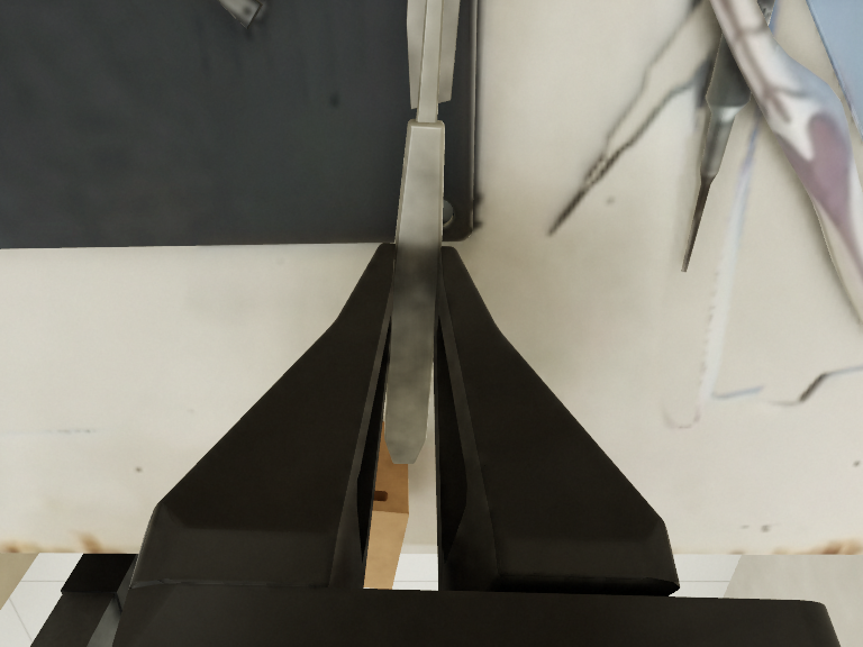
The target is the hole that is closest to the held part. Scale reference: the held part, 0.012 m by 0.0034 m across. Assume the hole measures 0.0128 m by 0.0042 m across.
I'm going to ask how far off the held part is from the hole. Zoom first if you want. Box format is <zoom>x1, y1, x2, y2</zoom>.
<zoom>280, 320, 510, 550</zoom>
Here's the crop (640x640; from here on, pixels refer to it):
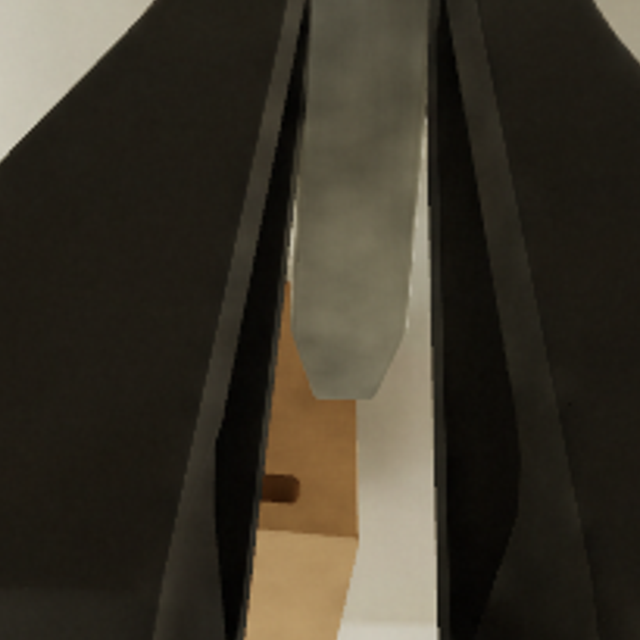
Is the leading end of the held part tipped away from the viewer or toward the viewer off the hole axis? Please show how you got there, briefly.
If it were straight, the held part would be seen about 48° from end-on
It's seen about 38° from end-on
Its back end leans 48 - 38 = 10° toward the viewer, so its leading end points away from the viewer
=> Away
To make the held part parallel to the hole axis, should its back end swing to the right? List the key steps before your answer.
Leading end at [344, 391]
30 mm back along its center line: [357, 190]
If it were straight, that would be at [392, 161]
The difference has a component of 30.2 px to the left
At about 10.34 px/mm, that's 30.2 / 10.34 = 2.9 mm
Its back end leans asin(2.9 / 30) = 6° that way, so its leading end points to the right
=> Yes
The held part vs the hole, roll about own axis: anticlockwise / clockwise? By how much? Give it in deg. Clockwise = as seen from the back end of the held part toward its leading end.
1 deg anticlockwise
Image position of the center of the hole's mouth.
[243, 485]
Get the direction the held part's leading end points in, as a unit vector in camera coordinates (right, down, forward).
[-0.07, 0.79, 0.61]
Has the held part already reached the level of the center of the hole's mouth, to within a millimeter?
No
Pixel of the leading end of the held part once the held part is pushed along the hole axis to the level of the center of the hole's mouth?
[321, 498]
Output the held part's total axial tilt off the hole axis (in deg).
11
